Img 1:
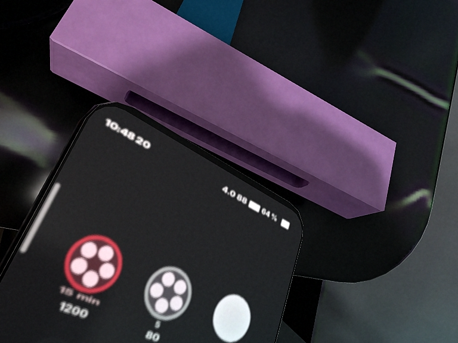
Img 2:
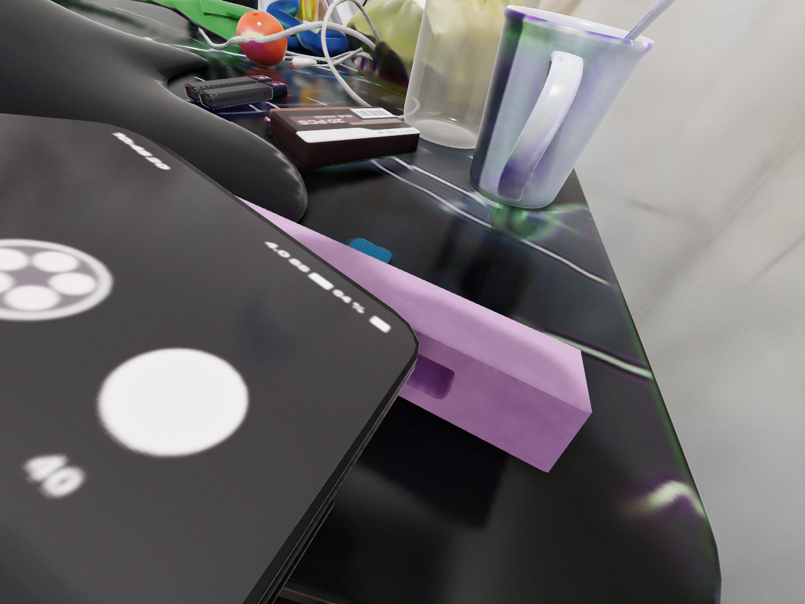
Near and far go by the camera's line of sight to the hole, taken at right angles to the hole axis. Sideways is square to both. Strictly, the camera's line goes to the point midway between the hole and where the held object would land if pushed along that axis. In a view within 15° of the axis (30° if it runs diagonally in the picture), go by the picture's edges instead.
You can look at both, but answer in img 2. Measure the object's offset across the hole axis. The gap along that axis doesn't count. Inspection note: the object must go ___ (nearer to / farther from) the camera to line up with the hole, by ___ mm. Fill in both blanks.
Farther from, 14.1 mm
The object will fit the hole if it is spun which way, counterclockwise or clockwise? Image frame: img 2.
counterclockwise
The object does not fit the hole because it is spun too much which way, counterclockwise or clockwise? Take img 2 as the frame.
clockwise
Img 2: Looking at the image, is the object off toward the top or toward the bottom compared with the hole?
It's off toward the top of the image.
